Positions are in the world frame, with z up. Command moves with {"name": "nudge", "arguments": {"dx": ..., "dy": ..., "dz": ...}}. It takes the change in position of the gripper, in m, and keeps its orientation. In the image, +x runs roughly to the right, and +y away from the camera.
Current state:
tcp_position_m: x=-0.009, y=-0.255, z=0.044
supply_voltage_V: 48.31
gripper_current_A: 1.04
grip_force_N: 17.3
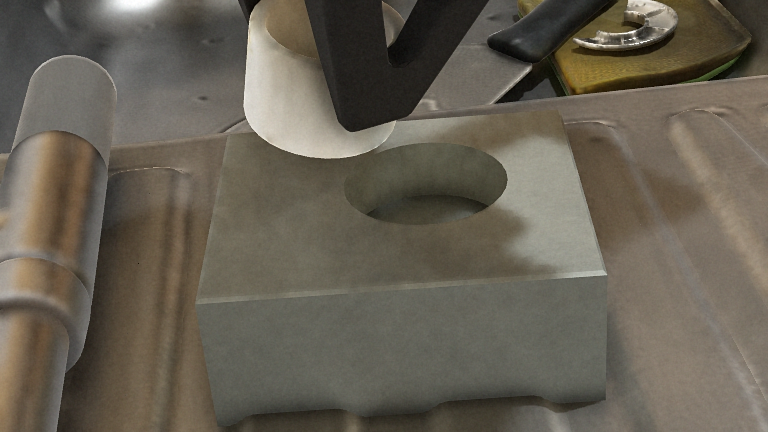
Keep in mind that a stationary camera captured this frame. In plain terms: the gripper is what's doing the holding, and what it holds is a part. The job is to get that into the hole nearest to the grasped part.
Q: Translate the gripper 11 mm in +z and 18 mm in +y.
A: {"name": "nudge", "arguments": {"dx": 0.000, "dy": 0.018, "dz": 0.011}}
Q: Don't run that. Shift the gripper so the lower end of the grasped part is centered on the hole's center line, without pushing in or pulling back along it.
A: {"name": "nudge", "arguments": {"dx": 0.020, "dy": -0.008, "dz": 0.000}}
